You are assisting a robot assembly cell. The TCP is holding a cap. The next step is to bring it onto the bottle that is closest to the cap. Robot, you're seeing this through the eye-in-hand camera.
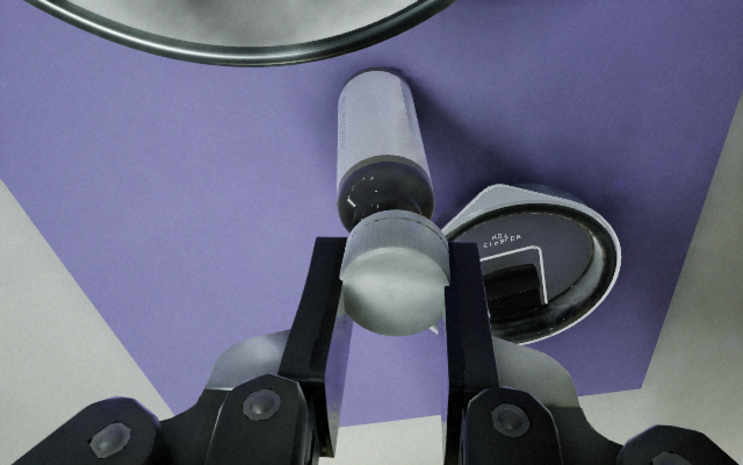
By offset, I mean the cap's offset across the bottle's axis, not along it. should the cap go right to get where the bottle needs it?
no

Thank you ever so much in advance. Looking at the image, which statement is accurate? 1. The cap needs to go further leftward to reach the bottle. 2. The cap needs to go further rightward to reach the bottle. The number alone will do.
1

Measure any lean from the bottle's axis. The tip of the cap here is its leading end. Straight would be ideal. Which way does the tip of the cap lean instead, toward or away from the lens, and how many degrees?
Away from the lens, 10°

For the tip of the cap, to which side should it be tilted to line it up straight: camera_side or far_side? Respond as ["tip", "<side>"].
["tip", "camera_side"]

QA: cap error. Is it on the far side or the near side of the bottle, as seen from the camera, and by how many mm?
Near side, 4.3 mm

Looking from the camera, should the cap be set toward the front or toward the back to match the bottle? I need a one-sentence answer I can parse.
It should be set toward the back.

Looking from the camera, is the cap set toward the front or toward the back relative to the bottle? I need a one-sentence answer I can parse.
It is set toward the front.

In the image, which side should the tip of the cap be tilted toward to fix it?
Left

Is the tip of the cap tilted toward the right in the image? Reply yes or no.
yes
